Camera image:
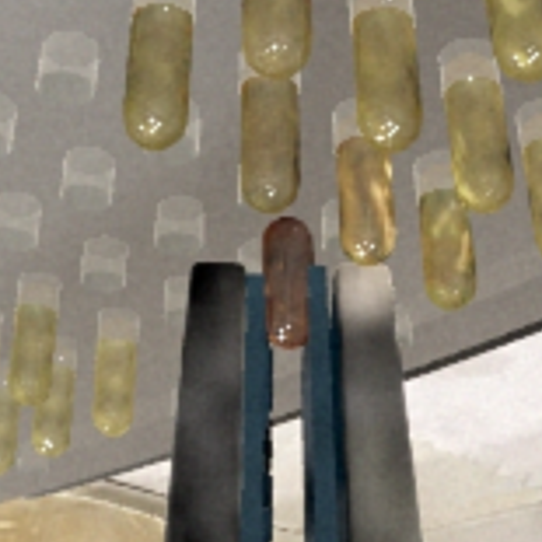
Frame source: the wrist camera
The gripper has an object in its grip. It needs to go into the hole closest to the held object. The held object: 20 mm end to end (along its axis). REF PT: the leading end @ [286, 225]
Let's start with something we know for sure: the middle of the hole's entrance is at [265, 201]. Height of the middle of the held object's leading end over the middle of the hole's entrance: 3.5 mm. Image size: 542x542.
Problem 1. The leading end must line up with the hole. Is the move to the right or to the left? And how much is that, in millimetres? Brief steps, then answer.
Leading end at [286, 225], hole at [265, 201]
Gap along the axis ≈ 3.5 mm
Pushed straight in, it lands at [286, 200]
Its miss has a component of 21.2 px to the right
Scale that way ≈ 8.27 px/mm
Offset = 21.2 / 8.27 = 2.6 mm
Answer: Left, 2.6 mm
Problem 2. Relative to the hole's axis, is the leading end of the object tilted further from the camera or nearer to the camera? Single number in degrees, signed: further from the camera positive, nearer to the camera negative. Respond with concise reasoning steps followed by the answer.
If it were straight, the object would be seen about 59° from end-on
It's seen about 40° from end-on
Its rear end leans 59 - 40 = 19° nearer to the camera, so its leading end points further from the camera
Answer: +19
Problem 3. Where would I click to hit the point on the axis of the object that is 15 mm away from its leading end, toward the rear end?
[290, 312]
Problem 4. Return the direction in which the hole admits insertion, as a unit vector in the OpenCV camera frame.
[-0.02, -0.77, 0.64]
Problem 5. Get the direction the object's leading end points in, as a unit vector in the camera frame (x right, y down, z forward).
[-0.04, -0.51, 0.86]
